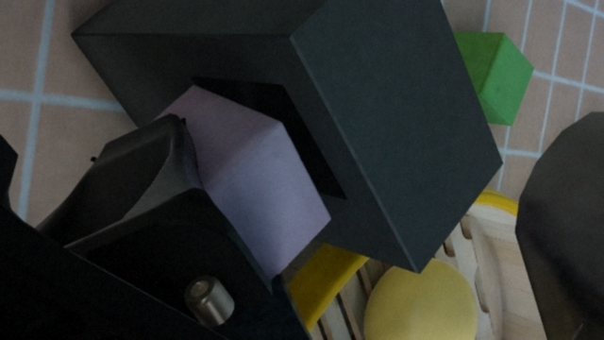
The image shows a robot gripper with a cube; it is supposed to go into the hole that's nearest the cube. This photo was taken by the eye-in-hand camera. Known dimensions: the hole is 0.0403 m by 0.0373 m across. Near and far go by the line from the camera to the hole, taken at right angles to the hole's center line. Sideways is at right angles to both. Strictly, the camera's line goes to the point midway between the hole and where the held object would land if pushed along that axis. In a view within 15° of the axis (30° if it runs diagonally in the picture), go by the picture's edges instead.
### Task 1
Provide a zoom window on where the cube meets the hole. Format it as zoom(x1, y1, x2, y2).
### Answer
zoom(130, 30, 390, 290)
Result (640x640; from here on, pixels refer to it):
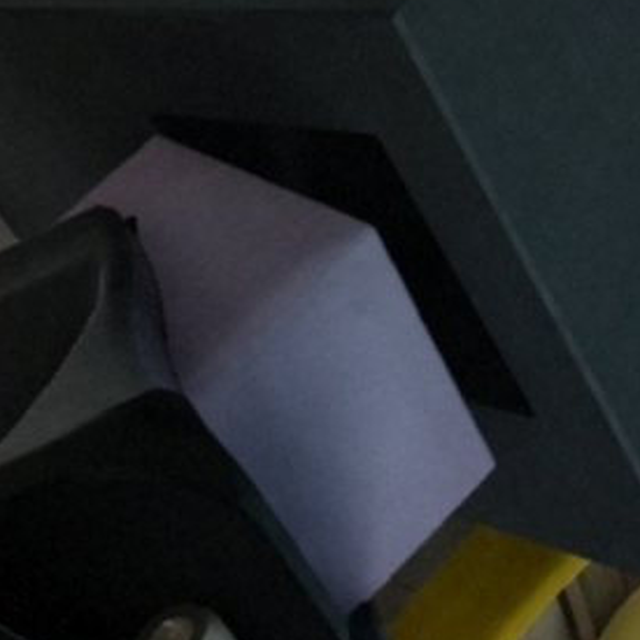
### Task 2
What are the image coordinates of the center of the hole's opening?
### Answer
x=335, y=261
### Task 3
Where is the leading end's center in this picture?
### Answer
x=327, y=294
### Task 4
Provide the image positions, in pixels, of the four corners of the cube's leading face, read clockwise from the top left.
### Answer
x=153, y=129, x=381, y=217, x=504, y=462, x=286, y=352
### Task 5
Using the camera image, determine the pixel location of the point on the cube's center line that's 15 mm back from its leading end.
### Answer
x=229, y=388
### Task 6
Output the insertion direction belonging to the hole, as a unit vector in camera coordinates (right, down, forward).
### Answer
[0.62, -0.67, 0.41]
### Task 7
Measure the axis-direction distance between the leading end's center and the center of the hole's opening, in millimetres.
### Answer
2.2 mm
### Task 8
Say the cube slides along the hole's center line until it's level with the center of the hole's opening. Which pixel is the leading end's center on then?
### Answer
x=340, y=280
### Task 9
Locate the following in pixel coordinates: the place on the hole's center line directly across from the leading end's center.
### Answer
x=321, y=275
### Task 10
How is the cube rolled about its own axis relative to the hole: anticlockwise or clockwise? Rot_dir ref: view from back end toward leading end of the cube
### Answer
clockwise
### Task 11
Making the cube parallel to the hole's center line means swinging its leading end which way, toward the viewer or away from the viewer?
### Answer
away
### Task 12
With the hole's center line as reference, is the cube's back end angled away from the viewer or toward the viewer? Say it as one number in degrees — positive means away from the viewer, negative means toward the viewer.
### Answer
4
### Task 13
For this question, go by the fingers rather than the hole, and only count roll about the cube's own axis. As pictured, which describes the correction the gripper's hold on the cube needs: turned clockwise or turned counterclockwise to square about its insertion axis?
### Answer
It needs to be turned counterclockwise.
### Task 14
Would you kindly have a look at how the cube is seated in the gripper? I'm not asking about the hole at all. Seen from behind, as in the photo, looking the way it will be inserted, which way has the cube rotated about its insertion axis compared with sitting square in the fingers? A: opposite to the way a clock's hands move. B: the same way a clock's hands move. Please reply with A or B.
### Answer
B
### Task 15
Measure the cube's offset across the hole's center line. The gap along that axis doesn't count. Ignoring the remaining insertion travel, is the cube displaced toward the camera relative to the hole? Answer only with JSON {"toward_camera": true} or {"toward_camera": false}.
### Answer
{"toward_camera": false}
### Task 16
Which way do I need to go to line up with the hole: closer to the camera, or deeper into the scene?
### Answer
Closer to the camera.
